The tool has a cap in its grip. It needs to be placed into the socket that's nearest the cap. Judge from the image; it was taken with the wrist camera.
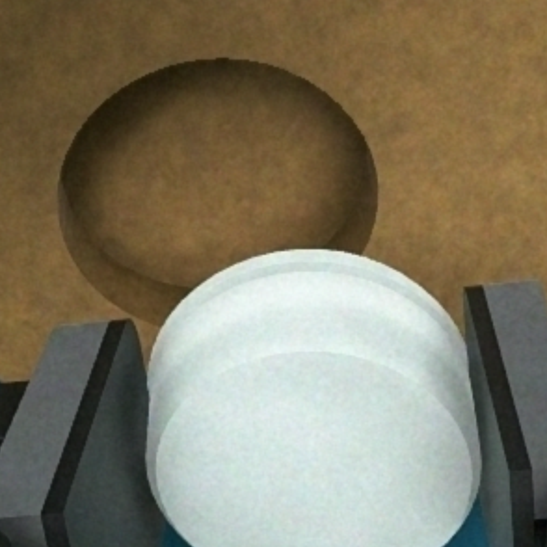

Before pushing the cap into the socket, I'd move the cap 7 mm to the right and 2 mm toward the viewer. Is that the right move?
Not yet. That move goes the wrong way. Swing the cap's tail end 5.4 deg to the right and 3.6 deg away from the viewer, pivoting on its leading end. Shift the cap 7 mm to the left and 2 mm toward the viewer. Then slide it straight in.
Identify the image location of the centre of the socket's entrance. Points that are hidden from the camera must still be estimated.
(220, 206)
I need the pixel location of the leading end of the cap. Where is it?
(310, 382)
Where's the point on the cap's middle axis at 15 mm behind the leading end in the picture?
(310, 479)
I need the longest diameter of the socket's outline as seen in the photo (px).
321 px
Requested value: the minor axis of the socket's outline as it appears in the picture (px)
274 px
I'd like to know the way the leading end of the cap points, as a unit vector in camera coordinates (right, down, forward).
[-0.03, -0.57, 0.82]
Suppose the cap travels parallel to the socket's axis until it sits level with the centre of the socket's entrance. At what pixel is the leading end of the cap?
(280, 212)
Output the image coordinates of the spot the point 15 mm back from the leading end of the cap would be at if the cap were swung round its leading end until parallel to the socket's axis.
(327, 486)
